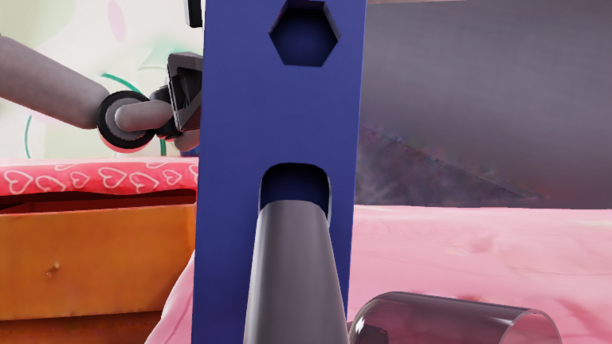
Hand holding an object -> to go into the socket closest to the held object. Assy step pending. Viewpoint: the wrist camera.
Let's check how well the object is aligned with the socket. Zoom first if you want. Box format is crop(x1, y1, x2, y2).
crop(140, 44, 440, 344)
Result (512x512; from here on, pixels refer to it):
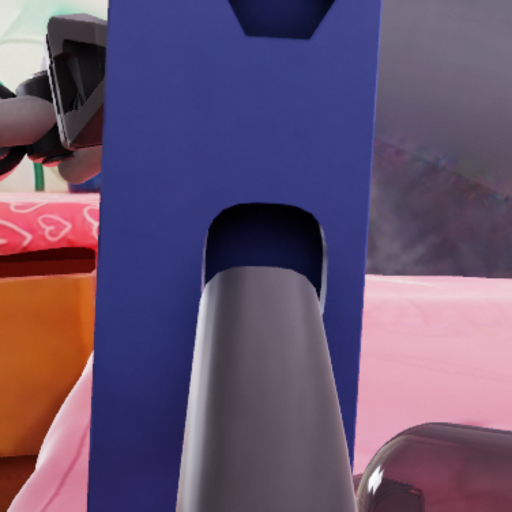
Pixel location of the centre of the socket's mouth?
[264, 275]
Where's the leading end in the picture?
[258, 331]
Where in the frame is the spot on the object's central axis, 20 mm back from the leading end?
[260, 385]
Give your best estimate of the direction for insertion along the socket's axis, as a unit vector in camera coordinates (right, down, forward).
[-0.03, -0.07, 1.00]
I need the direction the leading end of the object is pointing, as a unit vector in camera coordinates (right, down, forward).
[-0.04, -0.30, 0.95]
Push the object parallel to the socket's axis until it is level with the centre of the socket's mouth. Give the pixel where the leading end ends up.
[258, 318]
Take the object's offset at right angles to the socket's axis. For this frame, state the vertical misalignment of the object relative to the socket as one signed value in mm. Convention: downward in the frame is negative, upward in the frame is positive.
-8.2 mm
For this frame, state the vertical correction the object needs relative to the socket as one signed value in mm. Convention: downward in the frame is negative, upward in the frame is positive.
+8.2 mm
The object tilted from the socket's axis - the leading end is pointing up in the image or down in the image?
up
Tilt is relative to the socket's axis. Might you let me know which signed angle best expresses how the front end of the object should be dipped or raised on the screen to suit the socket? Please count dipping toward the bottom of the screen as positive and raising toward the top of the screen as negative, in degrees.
+13.3°
